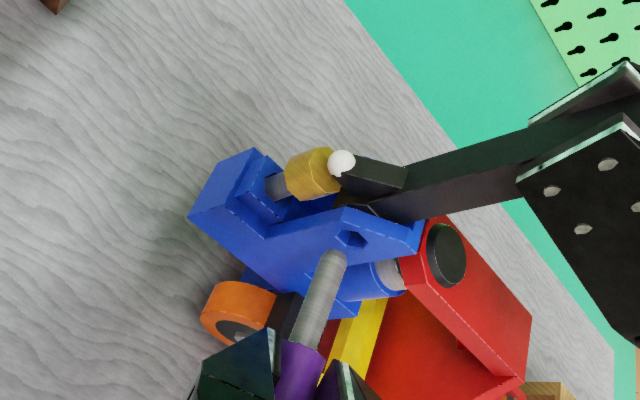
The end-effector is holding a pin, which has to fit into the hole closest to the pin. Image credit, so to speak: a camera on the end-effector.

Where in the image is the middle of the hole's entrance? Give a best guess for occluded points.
(351, 239)
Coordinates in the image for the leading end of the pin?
(336, 253)
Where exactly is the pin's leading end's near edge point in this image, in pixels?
(338, 249)
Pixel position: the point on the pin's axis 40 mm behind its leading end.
(286, 385)
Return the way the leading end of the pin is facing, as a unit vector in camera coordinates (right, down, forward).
[0.34, -0.82, 0.46]
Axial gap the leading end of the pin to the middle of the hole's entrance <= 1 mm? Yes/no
No
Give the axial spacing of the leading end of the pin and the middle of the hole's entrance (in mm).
6.6 mm
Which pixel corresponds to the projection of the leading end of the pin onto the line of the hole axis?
(344, 257)
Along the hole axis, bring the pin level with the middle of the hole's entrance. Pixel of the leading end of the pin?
(343, 235)
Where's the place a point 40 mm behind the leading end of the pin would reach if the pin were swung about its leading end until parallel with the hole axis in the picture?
(287, 381)
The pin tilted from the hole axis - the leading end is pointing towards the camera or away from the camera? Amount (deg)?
Towards, 6 deg
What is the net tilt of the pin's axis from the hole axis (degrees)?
6 deg
